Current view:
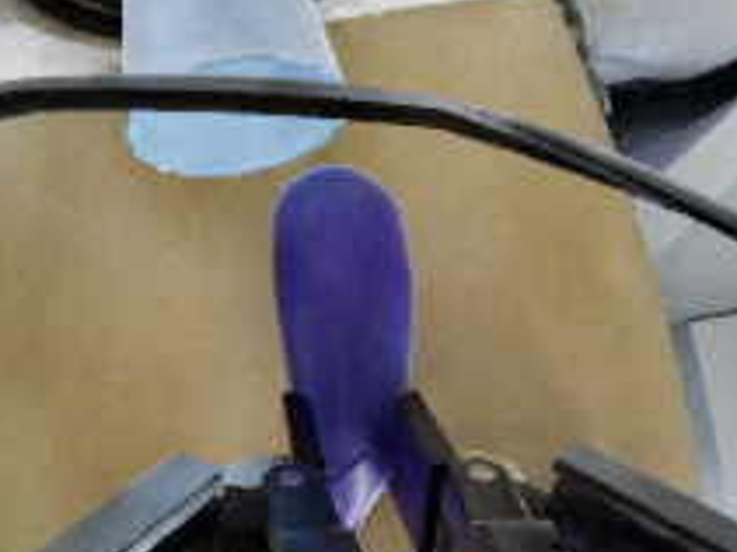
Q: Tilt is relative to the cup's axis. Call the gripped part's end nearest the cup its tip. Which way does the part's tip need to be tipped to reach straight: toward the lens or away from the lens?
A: Away from the lens, by 10°.
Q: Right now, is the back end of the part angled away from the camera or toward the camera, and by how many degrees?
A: Away from the camera, 10 degrees
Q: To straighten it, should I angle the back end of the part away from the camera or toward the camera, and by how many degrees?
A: Toward the camera, 10 degrees
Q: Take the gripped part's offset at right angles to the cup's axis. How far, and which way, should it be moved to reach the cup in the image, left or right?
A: 17.5 mm left
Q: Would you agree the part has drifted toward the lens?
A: No
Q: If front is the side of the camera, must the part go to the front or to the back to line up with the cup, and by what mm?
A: To the front, 18.7 mm.
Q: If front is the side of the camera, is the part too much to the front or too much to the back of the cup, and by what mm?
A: Too much to the back, 18.7 mm.
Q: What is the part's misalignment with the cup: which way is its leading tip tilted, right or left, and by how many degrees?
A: Right, 6 degrees
